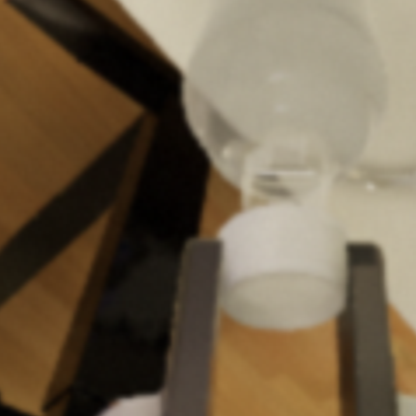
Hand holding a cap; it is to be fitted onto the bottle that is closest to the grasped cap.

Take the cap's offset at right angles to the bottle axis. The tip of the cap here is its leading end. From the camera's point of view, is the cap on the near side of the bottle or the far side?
The near side.
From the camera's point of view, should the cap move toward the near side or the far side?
Toward the far side.
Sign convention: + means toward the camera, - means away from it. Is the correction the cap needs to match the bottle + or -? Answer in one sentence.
The correction is -.
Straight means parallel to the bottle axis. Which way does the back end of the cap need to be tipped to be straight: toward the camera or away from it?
The back end needs to be tipped toward the camera.
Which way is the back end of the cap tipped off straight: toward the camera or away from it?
The back end is tipped away from the camera.
